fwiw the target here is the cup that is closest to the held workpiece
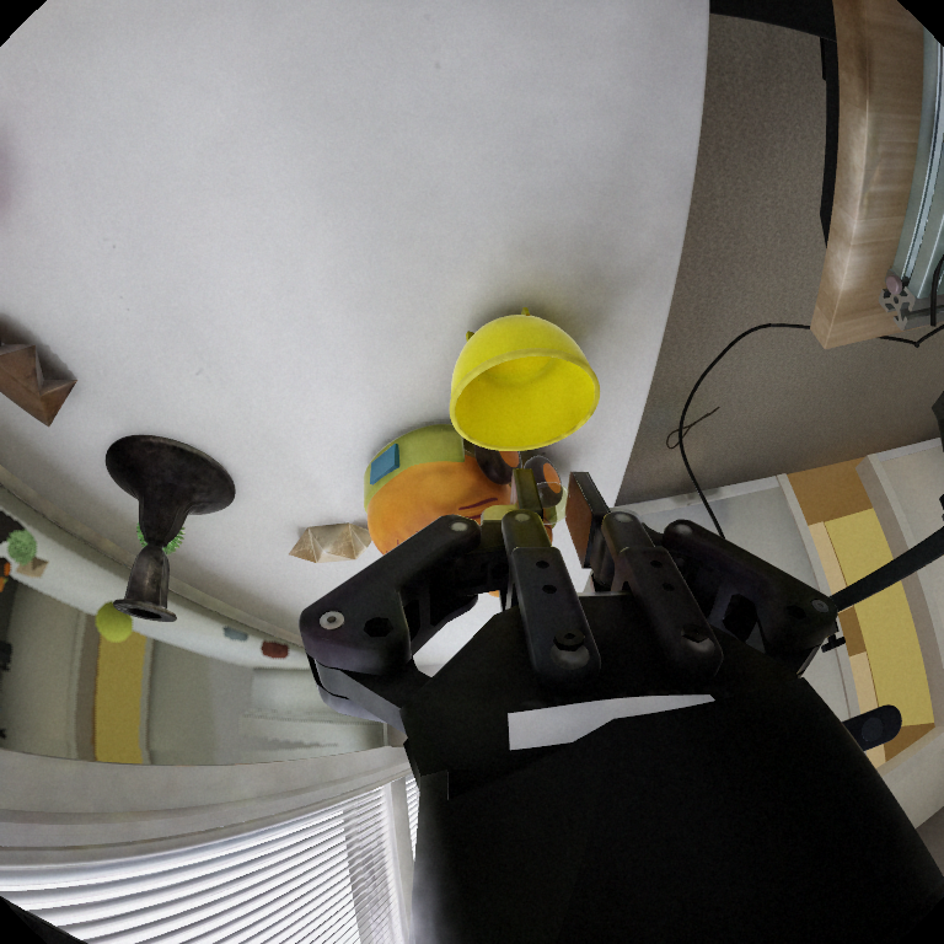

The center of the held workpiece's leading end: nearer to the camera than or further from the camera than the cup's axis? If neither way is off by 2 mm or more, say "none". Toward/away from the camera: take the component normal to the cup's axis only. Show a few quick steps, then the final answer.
Leading end at (546, 500), cup at (526, 408)
Gap along the axis ≈ 26.8 mm
Pushed straight in, it lands at (535, 445)
Its miss has a component of 37.7 px further from the camera
Scale that way ≈ 1.45 px/mm
Offset = 37.7 / 1.45 = 26.0 mm
Answer: further
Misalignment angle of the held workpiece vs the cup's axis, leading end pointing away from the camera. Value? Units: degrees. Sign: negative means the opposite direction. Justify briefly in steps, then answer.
If it were straight, the held workpiece would be seen about 64° from end-on
It's seen about 36° from end-on
Its tail end leans 64 - 36 = 28° nearer to the camera, so its leading end points further from the camera
Answer: +28
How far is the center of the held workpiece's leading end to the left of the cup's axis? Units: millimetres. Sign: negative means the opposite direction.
-0.3
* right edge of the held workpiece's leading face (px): (570, 494)
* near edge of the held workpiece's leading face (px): (542, 480)
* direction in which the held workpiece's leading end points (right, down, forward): [0.01, -0.53, 0.85]
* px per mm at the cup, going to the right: 2.6
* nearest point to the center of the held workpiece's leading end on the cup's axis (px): (539, 467)
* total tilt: 27 degrees
